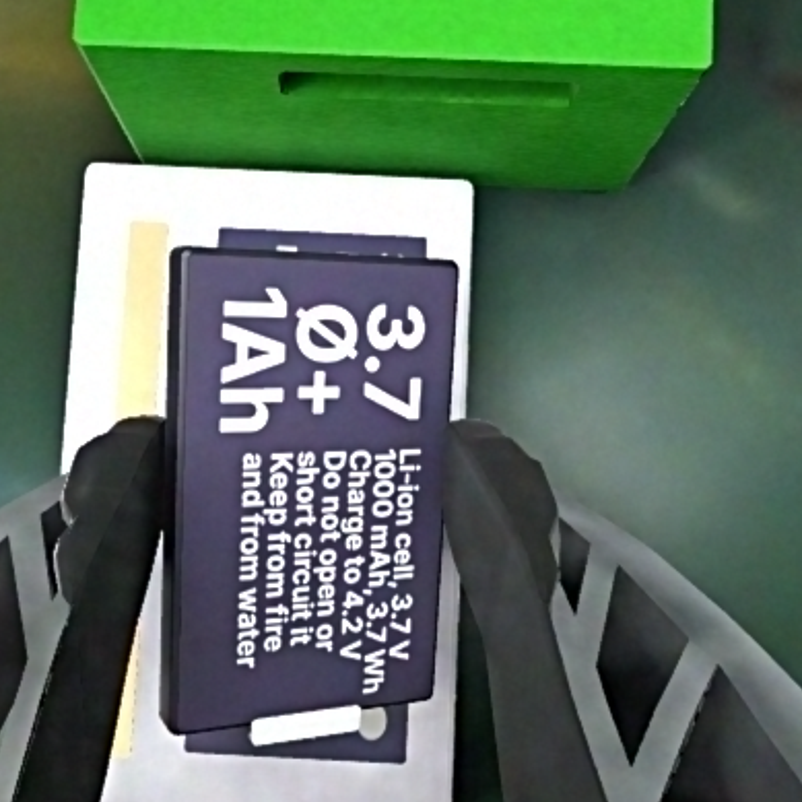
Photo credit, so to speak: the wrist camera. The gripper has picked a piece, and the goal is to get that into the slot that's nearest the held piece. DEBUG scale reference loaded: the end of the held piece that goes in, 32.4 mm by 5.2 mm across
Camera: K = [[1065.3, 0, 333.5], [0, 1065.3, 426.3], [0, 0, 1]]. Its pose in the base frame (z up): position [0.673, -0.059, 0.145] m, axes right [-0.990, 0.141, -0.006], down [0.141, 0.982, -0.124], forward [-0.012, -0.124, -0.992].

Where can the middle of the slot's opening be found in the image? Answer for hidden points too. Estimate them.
(426, 89)
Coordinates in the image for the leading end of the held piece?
(321, 252)
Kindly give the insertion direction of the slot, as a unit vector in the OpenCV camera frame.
[0.05, -0.99, 0.12]
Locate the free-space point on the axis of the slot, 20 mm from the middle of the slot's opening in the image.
(419, 261)
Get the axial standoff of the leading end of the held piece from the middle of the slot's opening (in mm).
20.6 mm
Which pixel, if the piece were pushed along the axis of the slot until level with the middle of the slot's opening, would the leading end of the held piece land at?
(331, 70)
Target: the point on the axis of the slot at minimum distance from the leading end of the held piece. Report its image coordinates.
(418, 266)
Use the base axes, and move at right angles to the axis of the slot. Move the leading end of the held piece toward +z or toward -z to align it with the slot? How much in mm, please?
-z, 3.6 mm
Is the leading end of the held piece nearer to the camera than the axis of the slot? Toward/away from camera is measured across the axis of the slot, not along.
Yes
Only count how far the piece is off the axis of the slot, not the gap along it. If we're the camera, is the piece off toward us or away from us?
toward us
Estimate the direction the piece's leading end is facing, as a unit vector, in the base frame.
[-0.18, -0.95, 0.27]
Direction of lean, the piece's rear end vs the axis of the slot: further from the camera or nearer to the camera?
Further
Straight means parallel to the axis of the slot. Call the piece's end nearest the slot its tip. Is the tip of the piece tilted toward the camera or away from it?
toward
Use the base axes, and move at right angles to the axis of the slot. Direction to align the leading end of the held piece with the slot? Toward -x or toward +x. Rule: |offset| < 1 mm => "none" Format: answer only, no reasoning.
-x
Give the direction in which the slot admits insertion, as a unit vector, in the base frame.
[-0.19, -0.98, 0.00]
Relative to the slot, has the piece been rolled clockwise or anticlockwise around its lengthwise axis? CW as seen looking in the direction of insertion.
Clockwise
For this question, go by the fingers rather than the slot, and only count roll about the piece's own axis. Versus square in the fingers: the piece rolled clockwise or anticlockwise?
Clockwise
